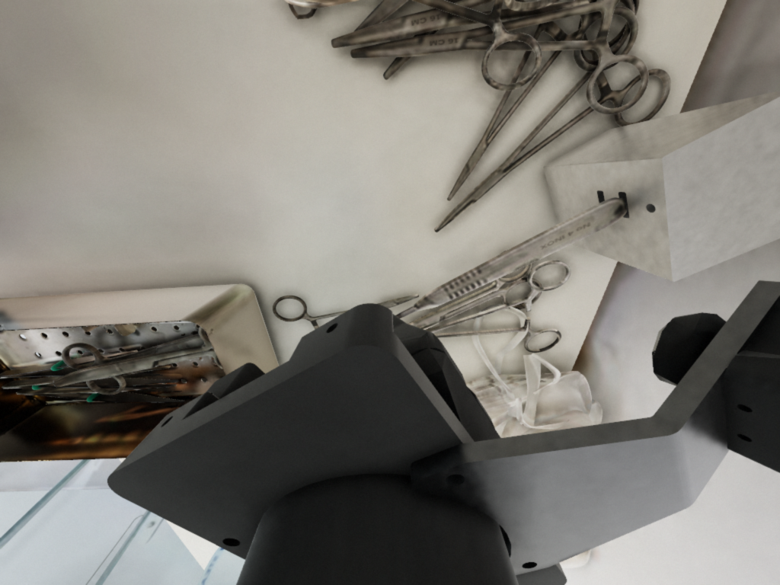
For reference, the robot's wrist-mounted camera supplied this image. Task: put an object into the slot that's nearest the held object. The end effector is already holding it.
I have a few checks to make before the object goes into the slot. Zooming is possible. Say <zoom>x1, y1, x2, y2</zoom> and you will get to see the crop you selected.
<zoom>530, 160, 670, 300</zoom>
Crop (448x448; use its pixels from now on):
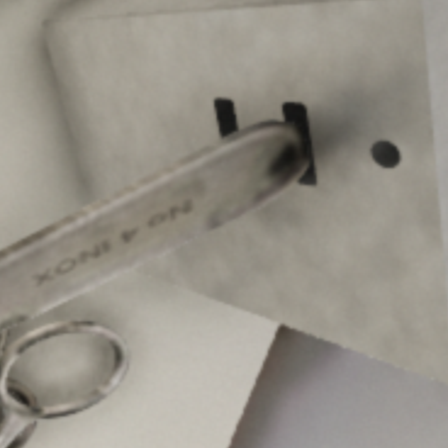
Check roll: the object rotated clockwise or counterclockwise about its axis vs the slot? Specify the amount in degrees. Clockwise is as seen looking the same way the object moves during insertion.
Clockwise, 1°
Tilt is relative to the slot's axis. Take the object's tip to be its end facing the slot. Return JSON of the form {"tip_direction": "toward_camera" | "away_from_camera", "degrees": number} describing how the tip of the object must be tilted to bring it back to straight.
{"tip_direction": "away_from_camera", "degrees": 4}
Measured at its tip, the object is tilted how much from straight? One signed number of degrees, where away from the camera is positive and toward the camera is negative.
-4°
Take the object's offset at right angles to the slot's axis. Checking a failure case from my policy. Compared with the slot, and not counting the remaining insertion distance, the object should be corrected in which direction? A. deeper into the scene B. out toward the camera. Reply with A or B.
A
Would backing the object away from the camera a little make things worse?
No
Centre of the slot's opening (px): x=299, y=144
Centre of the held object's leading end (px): x=301, y=143
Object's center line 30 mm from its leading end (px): x=83, y=250
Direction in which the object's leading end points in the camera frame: [0.85, -0.45, -0.29]
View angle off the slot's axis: 57°
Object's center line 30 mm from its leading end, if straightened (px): x=89, y=247
